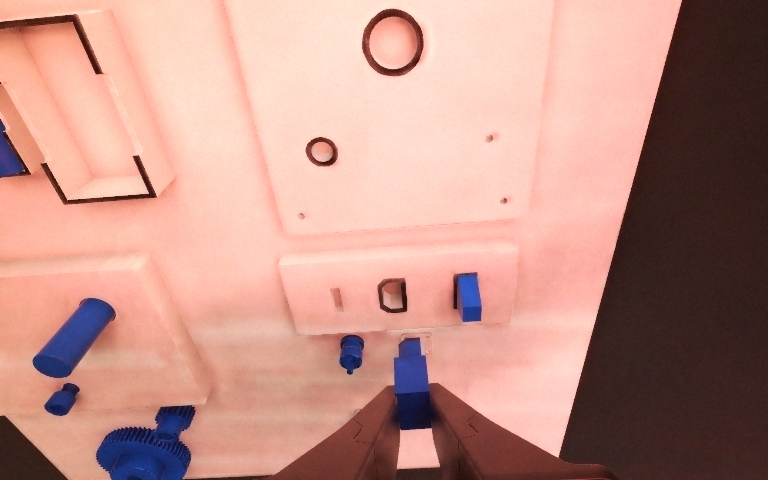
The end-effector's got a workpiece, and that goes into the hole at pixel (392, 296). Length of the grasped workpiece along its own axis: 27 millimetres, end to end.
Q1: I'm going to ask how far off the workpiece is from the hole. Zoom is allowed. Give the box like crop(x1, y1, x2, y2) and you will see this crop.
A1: crop(300, 210, 570, 480)
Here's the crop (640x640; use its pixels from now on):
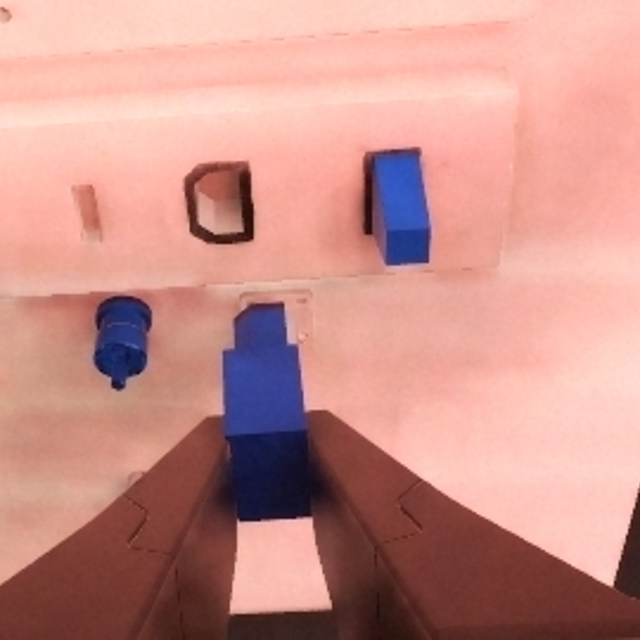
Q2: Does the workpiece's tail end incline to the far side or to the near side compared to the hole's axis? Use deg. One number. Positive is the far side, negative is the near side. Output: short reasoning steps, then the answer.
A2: Leading end at [261, 339]
20 mm back along its center line: [268, 438]
If it were straight, that would be at [268, 440]
The difference has a component of 1.9 px to the near side
At about 4.01 px/mm, that's 1.9 / 4.01 = 0.5 mm
Its tail end leans asin(0.5 / 20) = 1° that way, so its leading end points to the far side
Answer: -1
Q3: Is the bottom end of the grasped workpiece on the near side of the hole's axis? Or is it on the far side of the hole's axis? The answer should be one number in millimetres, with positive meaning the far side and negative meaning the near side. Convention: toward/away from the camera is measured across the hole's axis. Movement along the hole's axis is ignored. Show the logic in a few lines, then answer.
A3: Leading end at [261, 339], hole at [218, 204]
Gap along the axis ≈ 45.6 mm
Pushed straight in, it lands at [250, 170]
Its miss has a component of 32.4 px to the near side
Scale that way ≈ 3.59 px/mm
Offset = 32.4 / 3.59 = 9.0 mm
Answer: -9.0
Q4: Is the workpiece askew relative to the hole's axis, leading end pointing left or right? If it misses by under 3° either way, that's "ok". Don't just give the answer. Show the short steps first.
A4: Leading end at [261, 339]
20 mm back along its center line: [268, 438]
If it were straight, that would be at [268, 440]
The difference has a component of 0.3 px left
At about 6.44 px/mm, that's 0.3 / 6.44 = 0.0 mm
Its tail end leans asin(0.0 / 20) = 0° that way
Answer: ok
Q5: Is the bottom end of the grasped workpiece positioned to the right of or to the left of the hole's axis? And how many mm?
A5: Right, 7.0 mm
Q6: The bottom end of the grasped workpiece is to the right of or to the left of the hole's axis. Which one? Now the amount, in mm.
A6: Right, 7.0 mm
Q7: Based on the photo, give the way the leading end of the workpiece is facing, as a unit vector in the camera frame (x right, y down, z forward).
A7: [0.00, -0.54, 0.84]
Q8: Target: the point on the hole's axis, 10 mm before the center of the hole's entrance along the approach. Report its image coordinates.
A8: [219, 236]
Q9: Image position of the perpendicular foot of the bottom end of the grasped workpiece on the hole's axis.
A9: [223, 375]
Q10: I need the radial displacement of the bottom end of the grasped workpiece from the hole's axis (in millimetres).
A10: 11.4 mm
